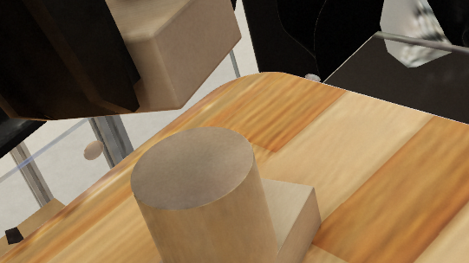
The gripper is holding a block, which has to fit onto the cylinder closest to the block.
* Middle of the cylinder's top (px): [190, 165]
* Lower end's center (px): [148, 79]
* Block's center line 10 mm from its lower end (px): [131, 34]
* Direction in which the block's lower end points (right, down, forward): [0.34, 0.83, 0.44]
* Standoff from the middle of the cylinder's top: 2.7 cm
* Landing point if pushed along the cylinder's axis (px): [184, 178]
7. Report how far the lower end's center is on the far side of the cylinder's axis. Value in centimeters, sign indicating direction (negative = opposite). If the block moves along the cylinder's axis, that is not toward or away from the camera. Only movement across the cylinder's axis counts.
-0.4
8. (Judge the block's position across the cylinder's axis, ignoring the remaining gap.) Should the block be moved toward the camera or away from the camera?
away from the camera
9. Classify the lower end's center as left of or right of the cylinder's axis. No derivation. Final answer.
Left
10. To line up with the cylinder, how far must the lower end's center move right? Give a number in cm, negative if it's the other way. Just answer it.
0.2
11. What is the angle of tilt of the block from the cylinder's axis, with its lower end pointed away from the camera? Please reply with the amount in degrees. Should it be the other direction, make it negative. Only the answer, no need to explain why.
-9
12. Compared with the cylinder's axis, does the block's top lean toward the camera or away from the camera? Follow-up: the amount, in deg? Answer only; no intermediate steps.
9° away
